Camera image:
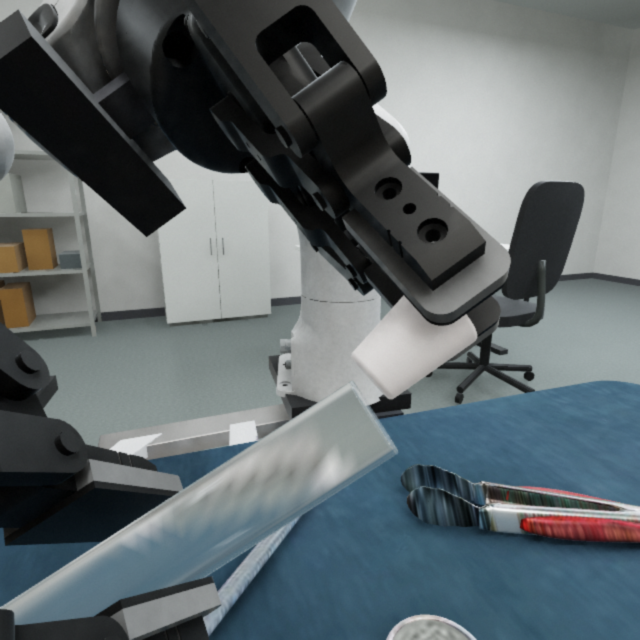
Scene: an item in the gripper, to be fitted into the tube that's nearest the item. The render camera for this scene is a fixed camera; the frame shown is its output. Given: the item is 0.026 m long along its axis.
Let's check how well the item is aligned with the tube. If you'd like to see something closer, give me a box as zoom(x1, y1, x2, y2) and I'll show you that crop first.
zoom(270, 290, 470, 490)
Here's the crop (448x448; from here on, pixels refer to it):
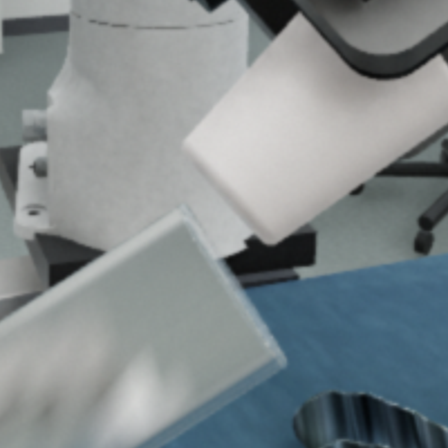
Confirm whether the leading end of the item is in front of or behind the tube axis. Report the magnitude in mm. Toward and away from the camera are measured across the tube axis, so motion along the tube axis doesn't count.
Unclear from this view: probably between 16 mm in front and 8 mm behind. A closer look or another angle would help.
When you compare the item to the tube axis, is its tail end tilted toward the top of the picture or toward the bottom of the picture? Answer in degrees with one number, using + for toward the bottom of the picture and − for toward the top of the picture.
-9
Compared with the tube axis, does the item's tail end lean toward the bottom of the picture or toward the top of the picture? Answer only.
up
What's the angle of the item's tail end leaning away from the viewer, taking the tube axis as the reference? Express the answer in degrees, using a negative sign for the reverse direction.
1
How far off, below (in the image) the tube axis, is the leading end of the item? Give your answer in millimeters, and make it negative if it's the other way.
-8
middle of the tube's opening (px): (235, 281)
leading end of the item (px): (223, 196)
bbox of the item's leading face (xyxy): [178, 145, 271, 249]
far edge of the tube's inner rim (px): (235, 277)
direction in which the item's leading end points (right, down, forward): [-0.75, 0.66, -0.05]
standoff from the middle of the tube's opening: 4 mm
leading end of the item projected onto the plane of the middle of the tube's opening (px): (193, 216)
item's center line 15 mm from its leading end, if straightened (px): (336, 124)
